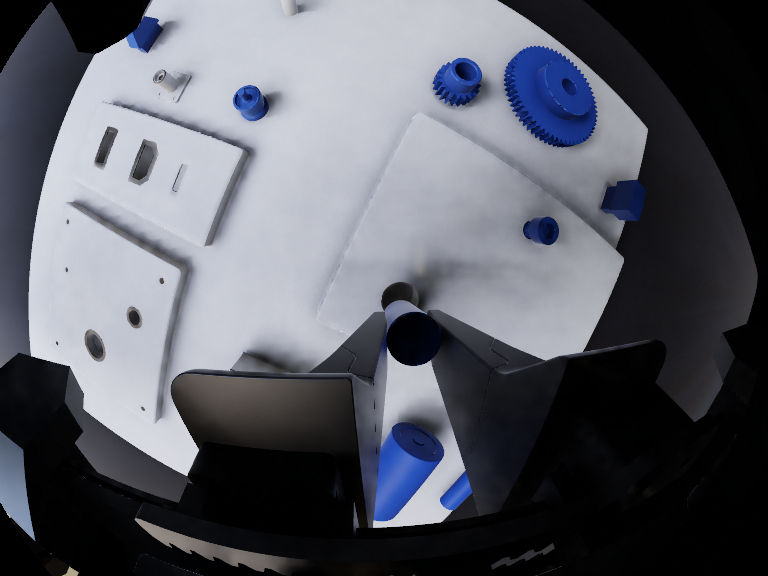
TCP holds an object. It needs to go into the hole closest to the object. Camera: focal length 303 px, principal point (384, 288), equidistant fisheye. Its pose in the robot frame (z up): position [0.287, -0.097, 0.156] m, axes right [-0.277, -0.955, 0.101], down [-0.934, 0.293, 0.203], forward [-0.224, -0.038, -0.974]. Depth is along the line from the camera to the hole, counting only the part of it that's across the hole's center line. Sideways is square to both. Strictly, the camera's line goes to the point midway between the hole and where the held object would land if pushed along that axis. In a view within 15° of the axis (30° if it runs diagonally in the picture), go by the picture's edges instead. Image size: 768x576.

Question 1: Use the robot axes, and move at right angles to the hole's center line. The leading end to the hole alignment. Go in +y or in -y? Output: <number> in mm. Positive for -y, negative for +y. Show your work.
Move right ≈ 3.6 mm, along [0.22, -0.98, 0.00]
Move away from the camera ≈ -6.6 mm, along [-0.98, -0.22, 0.00]
y: 3.6 × -0.98 + -6.6 × -0.22 = -2.1 mm
Final answer: 2.1

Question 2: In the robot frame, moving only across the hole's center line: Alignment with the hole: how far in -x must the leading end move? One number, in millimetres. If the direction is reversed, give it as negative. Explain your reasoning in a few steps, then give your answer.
Move right ≈ 3.6 mm, along [0.22, -0.98, 0.00]
Move away from the camera ≈ -6.6 mm, along [-0.98, -0.22, 0.00]
x: 3.6 × 0.22 + -6.6 × -0.98 = 7.3 mm
Final answer: -7.3

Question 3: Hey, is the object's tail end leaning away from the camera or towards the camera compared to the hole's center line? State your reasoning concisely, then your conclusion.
Leading end at (400, 318)
30 mm back along its center line: (407, 328)
If it were straight, that would be at (413, 343)
The difference has a component of 15.0 px towards the camera
At about 2.61 px/mm, that's 15.0 / 2.61 = 5.7 mm
Its tail end leans asin(5.7 / 30) = 11° that way, so its leading end points away from the camera
Final answer: towards

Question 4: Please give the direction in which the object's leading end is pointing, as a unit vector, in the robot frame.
[-0.19, -0.02, -0.98]

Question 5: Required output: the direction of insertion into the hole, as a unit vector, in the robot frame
[0.00, 0.00, -1.00]

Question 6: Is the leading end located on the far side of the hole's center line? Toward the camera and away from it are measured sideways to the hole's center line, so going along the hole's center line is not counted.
yes

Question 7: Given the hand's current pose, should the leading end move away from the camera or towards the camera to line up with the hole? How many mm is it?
towards, 6.6 mm
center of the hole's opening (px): (400, 300)
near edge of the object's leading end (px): (391, 302)
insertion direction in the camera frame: [-0.10, -0.20, 0.97]
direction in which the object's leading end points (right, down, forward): [-0.02, -0.03, 1.00]
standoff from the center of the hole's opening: 2.2 mm
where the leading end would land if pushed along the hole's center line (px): (400, 316)
